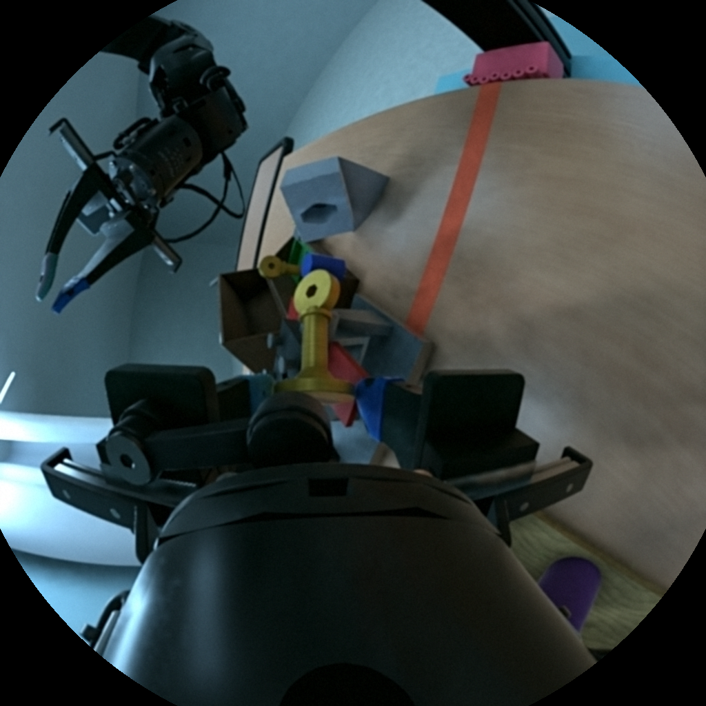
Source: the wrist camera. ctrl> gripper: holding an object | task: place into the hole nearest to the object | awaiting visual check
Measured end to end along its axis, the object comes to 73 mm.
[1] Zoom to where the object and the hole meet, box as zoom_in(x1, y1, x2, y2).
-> zoom_in(120, 120, 460, 460)
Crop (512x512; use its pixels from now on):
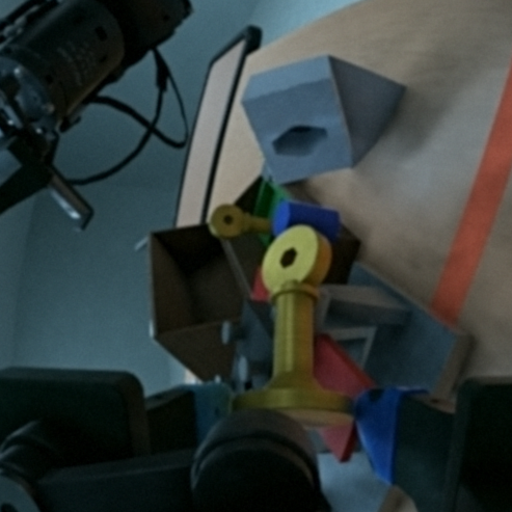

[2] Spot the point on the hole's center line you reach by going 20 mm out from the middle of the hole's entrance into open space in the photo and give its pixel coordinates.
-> [299, 159]

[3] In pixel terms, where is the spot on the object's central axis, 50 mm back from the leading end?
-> [293, 353]

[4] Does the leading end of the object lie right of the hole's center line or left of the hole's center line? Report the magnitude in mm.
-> 0 mm

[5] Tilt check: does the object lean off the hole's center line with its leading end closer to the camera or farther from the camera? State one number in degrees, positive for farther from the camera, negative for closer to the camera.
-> -13.2

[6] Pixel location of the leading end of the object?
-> [296, 232]

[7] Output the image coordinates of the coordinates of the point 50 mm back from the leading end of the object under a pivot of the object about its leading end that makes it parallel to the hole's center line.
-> [295, 337]

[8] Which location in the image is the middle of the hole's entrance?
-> [300, 141]

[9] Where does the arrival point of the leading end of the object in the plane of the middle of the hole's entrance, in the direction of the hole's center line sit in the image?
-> [299, 141]
